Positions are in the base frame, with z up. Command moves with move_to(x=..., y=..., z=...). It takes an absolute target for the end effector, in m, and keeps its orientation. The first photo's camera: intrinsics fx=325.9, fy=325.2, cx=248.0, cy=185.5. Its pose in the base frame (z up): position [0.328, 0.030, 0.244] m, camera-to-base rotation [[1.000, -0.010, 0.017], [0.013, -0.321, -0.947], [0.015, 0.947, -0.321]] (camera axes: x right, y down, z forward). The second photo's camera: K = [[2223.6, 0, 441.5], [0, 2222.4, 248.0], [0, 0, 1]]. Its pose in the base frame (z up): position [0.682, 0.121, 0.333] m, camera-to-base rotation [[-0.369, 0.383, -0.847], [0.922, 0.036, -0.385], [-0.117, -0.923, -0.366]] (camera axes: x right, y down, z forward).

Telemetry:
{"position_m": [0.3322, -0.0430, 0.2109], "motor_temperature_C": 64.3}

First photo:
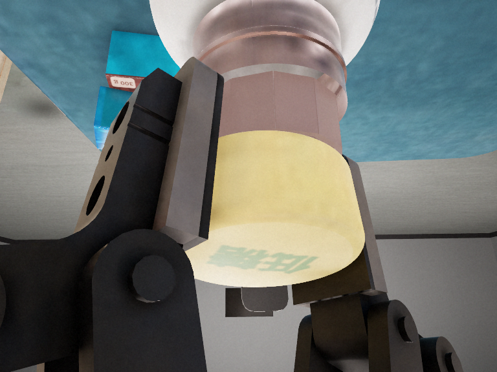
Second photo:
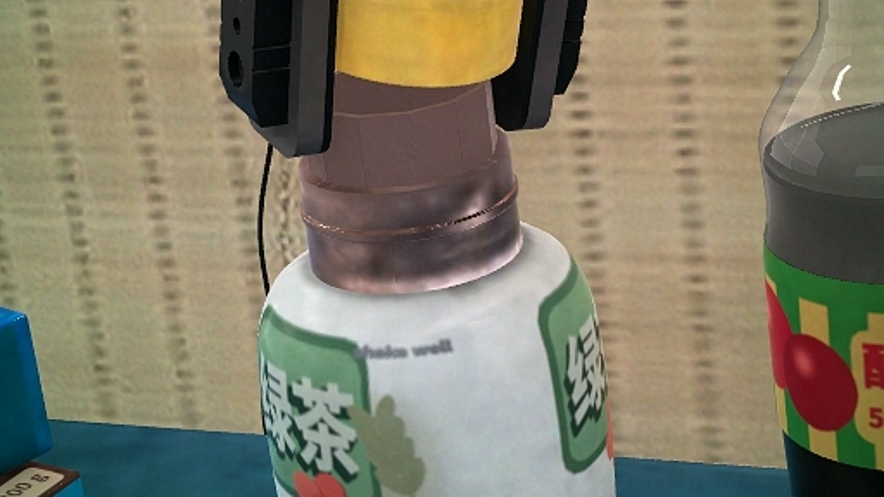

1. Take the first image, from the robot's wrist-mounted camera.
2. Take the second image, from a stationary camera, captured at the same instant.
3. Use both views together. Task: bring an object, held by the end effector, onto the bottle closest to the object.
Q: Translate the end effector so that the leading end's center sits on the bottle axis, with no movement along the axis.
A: move_to(x=0.3348, y=-0.0447, z=0.2109)
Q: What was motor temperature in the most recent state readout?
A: 64.3 C
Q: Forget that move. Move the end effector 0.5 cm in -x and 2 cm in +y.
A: move_to(x=0.3272, y=-0.0230, z=0.2109)
